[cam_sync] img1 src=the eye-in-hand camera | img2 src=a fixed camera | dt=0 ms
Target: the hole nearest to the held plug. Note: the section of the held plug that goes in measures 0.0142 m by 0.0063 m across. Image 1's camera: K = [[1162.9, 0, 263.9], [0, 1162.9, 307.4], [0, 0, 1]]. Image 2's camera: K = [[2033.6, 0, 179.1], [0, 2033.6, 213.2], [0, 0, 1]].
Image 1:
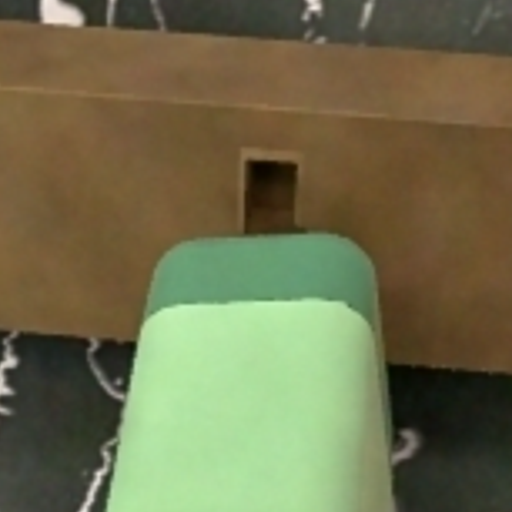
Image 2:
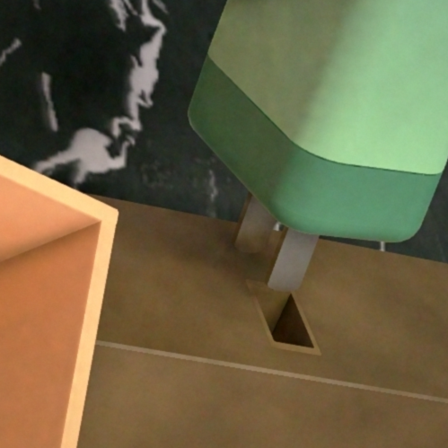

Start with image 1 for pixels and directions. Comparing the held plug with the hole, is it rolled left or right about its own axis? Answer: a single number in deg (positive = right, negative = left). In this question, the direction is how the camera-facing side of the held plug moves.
-10
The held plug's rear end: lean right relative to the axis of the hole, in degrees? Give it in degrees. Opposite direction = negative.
1
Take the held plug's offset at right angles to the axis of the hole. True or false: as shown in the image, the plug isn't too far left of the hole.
True
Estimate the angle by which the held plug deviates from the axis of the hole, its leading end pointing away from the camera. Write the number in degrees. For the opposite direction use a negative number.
-7
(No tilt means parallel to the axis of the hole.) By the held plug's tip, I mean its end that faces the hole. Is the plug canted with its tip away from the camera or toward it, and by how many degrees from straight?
Tip toward the camera, 7°
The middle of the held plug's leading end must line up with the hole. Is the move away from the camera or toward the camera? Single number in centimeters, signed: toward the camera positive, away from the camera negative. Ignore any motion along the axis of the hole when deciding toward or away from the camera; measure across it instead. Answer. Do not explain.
0.6
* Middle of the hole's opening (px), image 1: [269, 207]
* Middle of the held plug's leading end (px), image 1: [290, 262]
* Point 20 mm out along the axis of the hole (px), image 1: [255, 291]
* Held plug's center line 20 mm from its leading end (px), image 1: [279, 366]
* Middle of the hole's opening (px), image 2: [282, 316]
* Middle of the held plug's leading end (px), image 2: [262, 270]
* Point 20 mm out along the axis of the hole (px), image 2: [329, 216]
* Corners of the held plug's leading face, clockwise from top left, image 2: [227, 247], [260, 250], [298, 293], [264, 290]
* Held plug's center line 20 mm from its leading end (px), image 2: [303, 161]
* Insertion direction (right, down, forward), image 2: [-0.34, 0.81, 0.47]
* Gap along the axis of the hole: 0.4 cm
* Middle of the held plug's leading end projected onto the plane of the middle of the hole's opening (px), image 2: [253, 289]
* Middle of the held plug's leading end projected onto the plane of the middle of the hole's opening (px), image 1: [292, 246]
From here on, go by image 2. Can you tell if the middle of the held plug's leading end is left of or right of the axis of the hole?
Left
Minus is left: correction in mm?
6 mm
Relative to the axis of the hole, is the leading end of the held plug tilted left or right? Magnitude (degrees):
4 deg right
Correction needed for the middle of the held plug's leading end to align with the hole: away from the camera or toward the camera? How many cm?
0.4 cm toward
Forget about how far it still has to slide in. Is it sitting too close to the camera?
No
